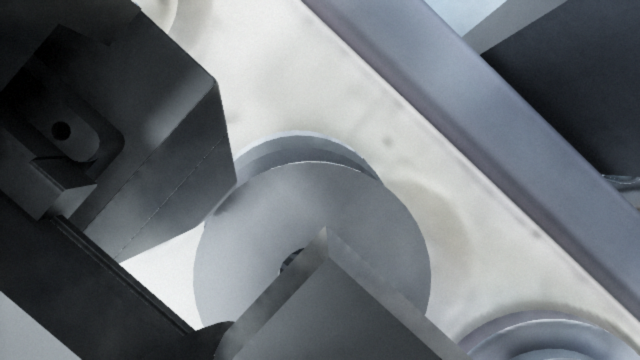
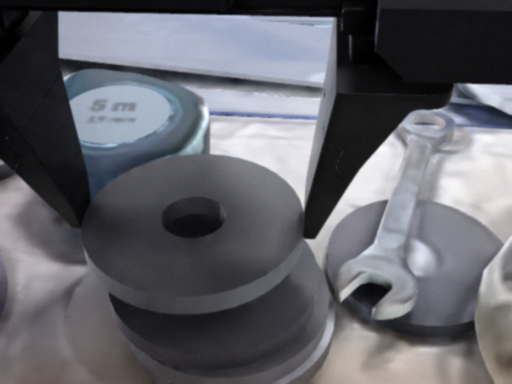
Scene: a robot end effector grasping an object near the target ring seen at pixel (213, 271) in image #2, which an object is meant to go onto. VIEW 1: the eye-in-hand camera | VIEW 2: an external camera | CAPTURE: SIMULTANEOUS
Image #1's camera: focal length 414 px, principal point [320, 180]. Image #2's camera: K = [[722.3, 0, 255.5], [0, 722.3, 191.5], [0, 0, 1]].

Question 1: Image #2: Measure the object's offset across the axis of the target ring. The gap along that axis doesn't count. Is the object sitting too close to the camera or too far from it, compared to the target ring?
Too far
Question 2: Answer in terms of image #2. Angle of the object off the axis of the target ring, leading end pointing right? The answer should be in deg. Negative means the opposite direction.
1
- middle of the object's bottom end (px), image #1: [312, 273]
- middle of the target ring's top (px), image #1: [303, 248]
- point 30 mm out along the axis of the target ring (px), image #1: [300, 270]
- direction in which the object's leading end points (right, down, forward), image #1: [-0.01, -0.08, 1.00]
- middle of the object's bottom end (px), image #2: [195, 233]
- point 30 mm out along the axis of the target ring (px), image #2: [209, 206]
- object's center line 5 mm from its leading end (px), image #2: [194, 222]
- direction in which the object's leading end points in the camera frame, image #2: [0.02, 0.79, 0.61]
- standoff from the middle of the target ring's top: 16.3 mm
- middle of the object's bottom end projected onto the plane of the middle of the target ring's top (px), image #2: [197, 268]
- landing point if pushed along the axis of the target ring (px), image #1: [312, 261]
